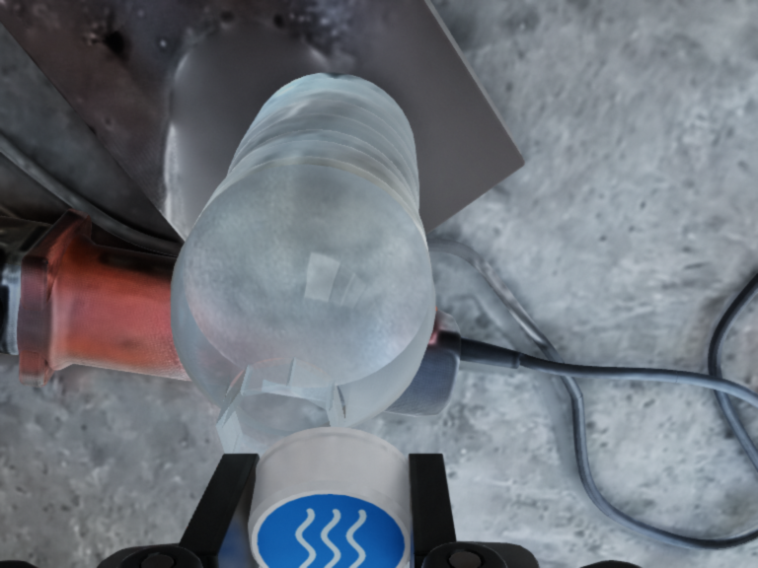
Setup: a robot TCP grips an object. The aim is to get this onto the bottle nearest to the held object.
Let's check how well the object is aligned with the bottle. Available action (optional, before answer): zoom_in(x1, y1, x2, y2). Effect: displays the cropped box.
zoom_in(150, 118, 600, 568)
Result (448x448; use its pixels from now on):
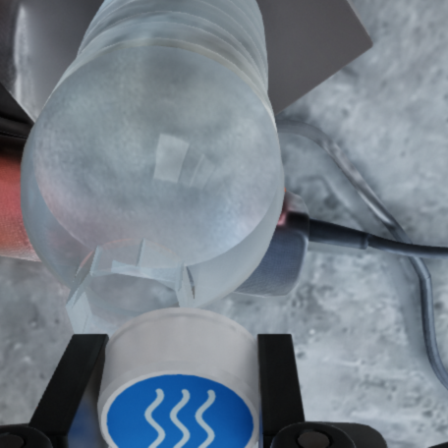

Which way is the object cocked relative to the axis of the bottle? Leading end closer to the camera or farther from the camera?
closer

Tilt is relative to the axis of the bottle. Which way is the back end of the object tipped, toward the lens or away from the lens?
Away from the lens

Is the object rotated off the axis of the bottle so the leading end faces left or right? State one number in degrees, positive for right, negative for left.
-1

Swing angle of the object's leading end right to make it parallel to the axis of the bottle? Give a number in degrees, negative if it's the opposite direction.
+1

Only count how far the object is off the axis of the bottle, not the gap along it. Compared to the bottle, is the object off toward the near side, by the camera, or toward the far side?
Toward the far side, 1.8 mm.
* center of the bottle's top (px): (129, 317)
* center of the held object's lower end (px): (183, 367)
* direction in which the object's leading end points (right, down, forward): [0.01, -0.54, 0.84]
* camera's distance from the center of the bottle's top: 17.3 cm
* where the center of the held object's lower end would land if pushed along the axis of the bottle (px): (186, 331)
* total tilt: 8°
